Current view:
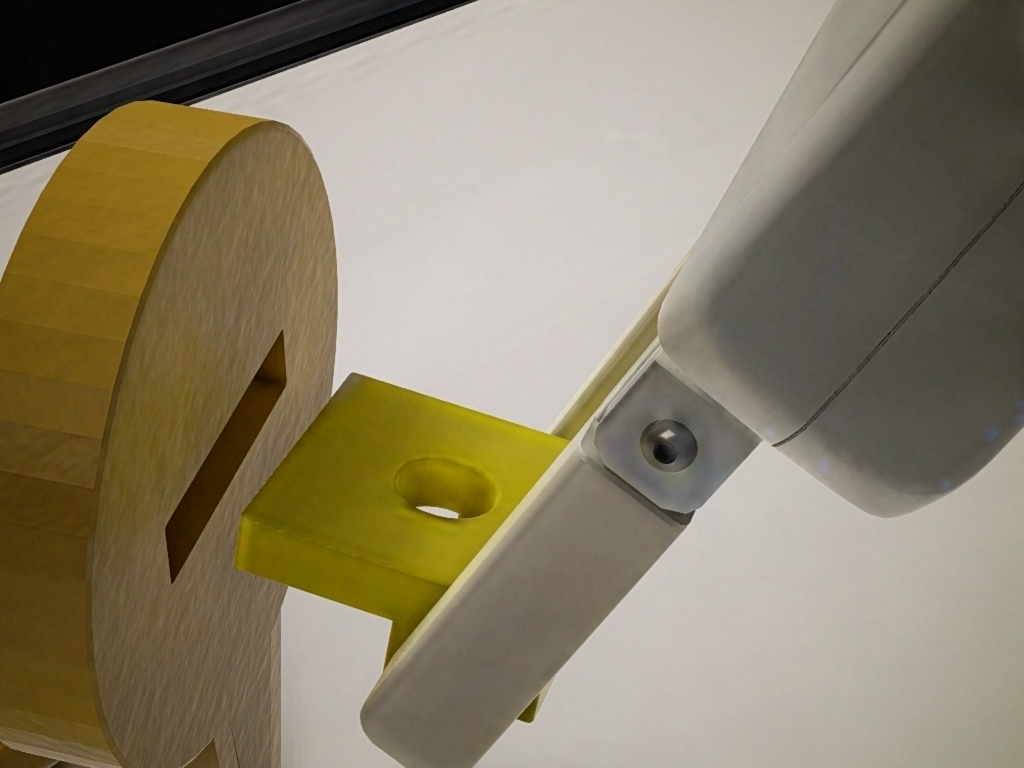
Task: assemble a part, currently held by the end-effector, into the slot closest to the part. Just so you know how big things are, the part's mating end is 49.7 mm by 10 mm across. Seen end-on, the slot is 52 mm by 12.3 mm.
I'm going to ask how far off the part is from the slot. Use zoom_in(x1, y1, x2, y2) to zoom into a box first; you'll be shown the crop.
zoom_in(0, 190, 560, 750)
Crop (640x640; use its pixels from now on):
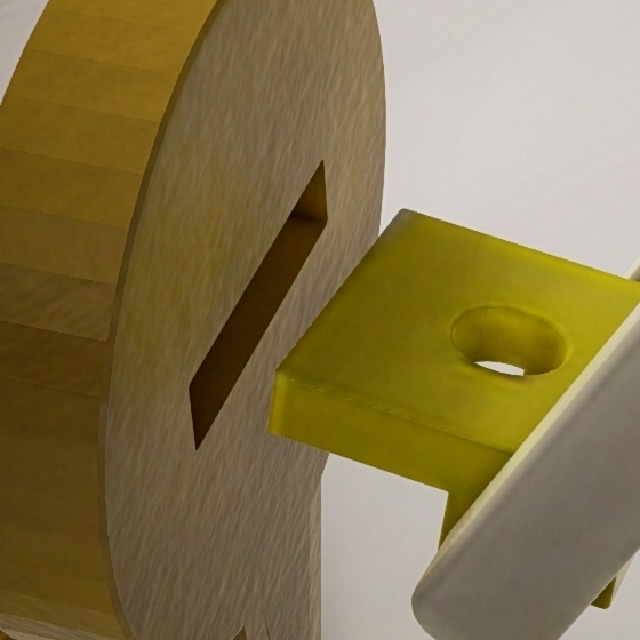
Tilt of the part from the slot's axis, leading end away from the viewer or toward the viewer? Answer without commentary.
Toward
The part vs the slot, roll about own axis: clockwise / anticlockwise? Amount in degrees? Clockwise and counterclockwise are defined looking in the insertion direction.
Clockwise, 11°
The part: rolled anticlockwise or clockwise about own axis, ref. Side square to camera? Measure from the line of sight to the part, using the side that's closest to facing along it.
Anticlockwise
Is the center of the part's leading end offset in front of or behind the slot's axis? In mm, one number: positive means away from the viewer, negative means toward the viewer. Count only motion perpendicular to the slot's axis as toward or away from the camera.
0.2
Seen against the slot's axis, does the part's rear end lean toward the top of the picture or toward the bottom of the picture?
Down
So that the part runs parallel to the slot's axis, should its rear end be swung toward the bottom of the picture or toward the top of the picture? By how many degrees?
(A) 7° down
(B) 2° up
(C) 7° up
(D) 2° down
C
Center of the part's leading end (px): (336, 313)
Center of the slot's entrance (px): (262, 298)
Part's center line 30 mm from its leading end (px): (535, 378)
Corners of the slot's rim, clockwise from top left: (323, 157), (328, 222), (196, 452), (188, 385)
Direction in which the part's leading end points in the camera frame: [-0.94, -0.30, 0.16]
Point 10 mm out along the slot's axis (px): (328, 311)
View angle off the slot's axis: 71°
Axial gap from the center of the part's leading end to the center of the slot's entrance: 11.1 mm
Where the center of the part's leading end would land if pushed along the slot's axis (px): (262, 299)
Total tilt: 7°
